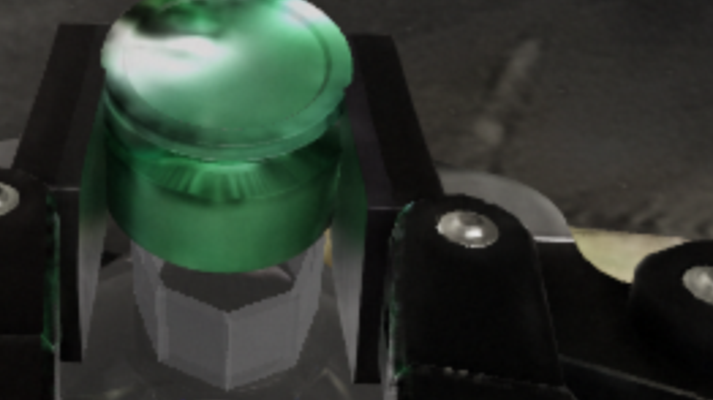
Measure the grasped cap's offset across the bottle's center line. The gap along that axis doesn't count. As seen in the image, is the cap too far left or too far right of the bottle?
Too far left
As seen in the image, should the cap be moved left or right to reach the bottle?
Right
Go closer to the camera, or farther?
Closer.
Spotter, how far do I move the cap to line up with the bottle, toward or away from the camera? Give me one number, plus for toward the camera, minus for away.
+2 mm
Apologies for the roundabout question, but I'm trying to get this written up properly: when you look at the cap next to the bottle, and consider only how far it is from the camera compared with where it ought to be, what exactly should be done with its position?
Move it closer to the camera
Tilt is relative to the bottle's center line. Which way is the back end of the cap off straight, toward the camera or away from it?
Away from the camera, by 6°.
